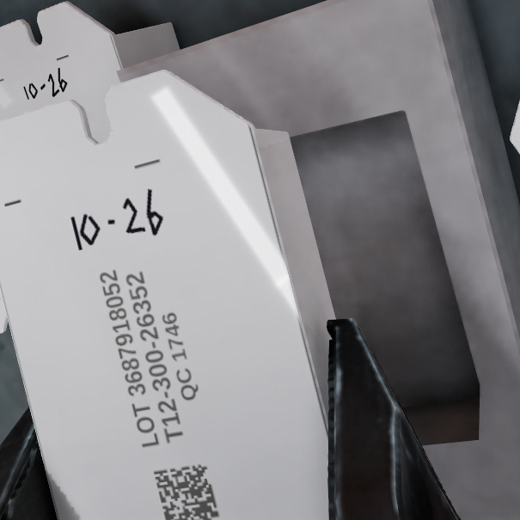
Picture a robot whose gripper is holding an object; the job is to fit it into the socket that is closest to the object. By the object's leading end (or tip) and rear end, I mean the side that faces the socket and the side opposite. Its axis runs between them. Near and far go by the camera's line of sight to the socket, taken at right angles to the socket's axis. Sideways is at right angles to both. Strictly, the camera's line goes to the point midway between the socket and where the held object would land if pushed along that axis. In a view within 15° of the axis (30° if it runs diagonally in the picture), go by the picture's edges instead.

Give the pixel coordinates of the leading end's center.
(219, 349)
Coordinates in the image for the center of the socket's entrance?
(340, 300)
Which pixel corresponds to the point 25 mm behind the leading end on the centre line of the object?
(169, 399)
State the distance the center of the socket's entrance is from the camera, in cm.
14.8 cm
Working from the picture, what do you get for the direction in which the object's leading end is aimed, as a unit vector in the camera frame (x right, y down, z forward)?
[0.27, -0.05, 0.96]
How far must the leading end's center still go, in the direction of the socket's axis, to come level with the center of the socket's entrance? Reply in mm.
31.8 mm
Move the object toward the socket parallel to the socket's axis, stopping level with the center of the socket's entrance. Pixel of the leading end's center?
(291, 271)
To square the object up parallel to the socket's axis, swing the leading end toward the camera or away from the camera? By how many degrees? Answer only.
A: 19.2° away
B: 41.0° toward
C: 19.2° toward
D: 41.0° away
C
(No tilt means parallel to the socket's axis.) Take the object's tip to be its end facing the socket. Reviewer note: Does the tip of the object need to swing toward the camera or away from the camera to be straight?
The tip needs to swing 19.2° toward the camera.
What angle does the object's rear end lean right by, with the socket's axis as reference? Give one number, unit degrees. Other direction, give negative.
0.3
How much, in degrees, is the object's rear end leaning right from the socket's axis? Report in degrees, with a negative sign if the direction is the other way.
0.3
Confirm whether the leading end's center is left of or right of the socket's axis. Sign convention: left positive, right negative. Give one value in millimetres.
10.9
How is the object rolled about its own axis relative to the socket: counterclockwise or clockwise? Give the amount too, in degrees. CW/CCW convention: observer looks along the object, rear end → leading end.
counterclockwise, 0.9°
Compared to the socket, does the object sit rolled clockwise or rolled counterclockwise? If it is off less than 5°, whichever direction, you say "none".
none
